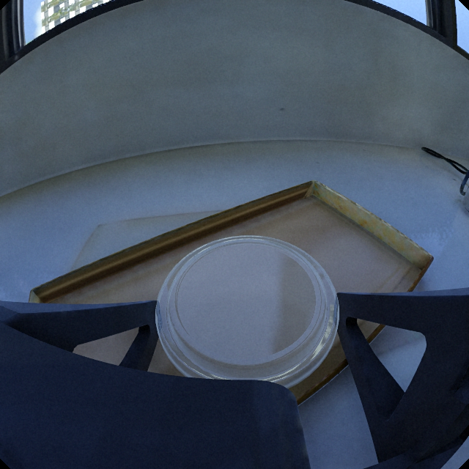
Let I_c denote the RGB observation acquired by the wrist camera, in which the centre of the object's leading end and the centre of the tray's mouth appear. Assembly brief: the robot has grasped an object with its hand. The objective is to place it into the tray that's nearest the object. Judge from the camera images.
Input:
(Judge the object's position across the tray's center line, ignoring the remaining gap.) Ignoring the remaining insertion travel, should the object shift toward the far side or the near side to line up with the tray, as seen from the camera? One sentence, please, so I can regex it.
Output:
It should shift toward the far side.
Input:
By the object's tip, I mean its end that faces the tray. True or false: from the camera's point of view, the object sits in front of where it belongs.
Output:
True
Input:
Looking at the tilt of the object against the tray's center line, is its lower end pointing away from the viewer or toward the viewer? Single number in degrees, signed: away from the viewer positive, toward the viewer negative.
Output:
1
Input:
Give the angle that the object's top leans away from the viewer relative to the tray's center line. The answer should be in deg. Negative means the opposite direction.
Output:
-1
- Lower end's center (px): (247, 304)
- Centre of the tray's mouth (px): (229, 289)
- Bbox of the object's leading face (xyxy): [156, 241, 338, 397]
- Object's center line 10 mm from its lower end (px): (246, 292)
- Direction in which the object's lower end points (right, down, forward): [0.05, 0.76, 0.65]
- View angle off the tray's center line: 36 deg
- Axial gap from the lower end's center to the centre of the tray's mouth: 8 mm
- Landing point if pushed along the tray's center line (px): (247, 312)
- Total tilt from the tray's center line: 1 deg
